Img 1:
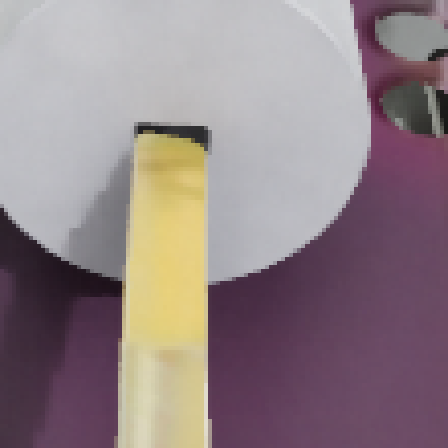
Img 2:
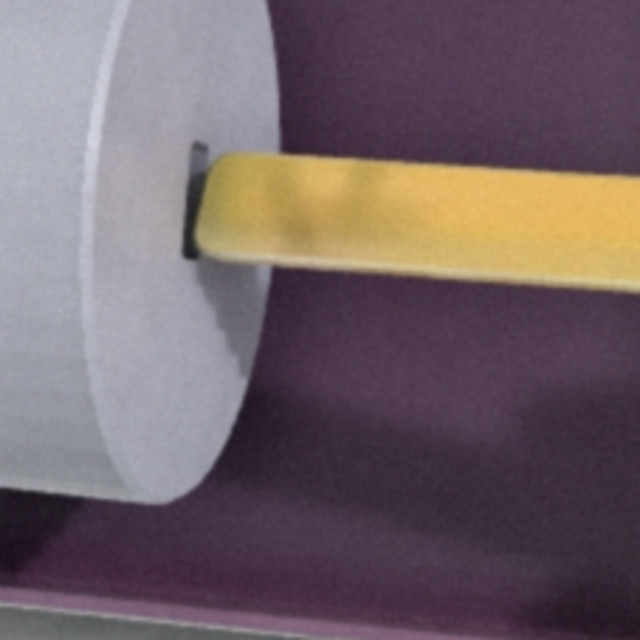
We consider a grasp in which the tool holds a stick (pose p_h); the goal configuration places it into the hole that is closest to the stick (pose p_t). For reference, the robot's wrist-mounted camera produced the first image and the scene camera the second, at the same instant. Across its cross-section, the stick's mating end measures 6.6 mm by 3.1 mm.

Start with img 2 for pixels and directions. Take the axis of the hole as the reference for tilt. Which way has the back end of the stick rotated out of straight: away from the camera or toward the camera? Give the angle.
Toward the camera, 7°
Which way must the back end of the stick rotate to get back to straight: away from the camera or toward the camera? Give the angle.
Away from the camera, 7°
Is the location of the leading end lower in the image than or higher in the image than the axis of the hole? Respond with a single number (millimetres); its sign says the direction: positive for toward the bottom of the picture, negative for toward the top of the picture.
0.3
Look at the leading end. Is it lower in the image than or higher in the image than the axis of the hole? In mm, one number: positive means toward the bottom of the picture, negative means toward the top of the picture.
0.3
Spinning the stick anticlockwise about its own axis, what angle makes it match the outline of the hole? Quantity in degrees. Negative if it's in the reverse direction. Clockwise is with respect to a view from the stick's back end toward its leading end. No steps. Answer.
6
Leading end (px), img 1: (168, 147)
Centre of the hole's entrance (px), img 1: (171, 140)
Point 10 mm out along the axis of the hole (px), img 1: (170, 203)
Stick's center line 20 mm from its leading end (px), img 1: (166, 259)
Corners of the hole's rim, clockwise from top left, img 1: (133, 123), (212, 126), (209, 158), (132, 154)
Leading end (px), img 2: (204, 206)
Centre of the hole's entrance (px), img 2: (195, 201)
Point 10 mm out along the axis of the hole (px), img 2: (353, 212)
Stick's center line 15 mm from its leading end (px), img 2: (435, 220)
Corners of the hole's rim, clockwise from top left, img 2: (191, 139), (209, 145), (198, 262), (180, 257)
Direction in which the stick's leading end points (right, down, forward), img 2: [-0.87, -0.04, 0.48]
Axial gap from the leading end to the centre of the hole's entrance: 0.4 mm
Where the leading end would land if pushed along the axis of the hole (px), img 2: (197, 206)
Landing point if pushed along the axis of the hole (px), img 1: (168, 144)
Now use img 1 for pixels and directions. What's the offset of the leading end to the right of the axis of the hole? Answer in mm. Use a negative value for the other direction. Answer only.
-0.3
